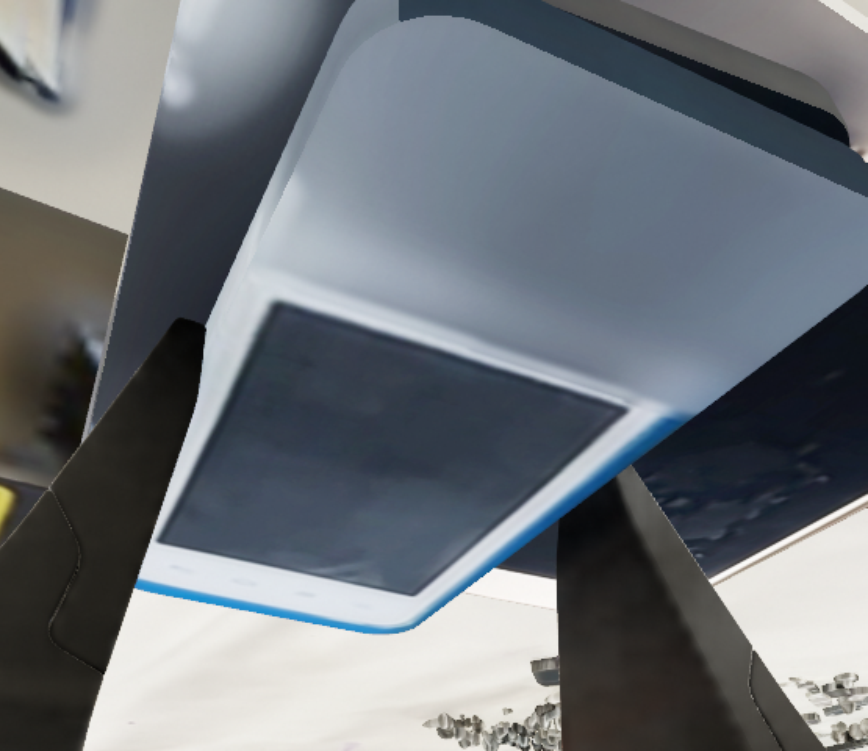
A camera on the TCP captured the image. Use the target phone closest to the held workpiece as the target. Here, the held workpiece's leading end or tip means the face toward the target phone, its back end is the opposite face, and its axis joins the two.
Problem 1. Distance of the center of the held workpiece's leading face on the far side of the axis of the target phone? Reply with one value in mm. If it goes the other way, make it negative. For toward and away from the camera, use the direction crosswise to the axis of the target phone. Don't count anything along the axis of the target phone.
-6.5
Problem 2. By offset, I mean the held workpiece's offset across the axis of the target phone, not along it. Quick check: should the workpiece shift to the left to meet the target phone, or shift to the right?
It should shift to the left.
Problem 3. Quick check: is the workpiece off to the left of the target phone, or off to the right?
It's off to the right.
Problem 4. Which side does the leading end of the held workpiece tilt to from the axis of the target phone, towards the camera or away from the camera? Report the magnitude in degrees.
away, 1 deg
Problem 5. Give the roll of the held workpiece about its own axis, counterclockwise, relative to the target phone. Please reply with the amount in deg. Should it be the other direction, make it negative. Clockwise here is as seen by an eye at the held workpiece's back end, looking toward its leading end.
-3
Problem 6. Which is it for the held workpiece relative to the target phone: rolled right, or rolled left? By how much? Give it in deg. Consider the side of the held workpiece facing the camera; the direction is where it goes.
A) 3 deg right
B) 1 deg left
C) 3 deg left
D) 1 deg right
A
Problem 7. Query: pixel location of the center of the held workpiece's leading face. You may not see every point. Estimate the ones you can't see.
(396, 402)
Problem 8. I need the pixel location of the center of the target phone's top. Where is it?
(350, 413)
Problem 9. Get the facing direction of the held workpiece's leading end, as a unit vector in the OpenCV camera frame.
[0.03, -0.79, 0.62]
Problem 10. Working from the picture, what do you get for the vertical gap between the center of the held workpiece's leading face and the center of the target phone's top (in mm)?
2.6 mm
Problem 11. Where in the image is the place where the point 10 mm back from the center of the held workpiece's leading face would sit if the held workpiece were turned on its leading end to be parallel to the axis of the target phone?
(398, 459)
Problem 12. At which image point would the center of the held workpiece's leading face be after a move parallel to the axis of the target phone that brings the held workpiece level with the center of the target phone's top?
(395, 388)
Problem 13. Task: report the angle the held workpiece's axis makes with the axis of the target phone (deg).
2 deg
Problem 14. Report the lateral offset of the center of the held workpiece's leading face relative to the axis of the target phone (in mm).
9.7 mm
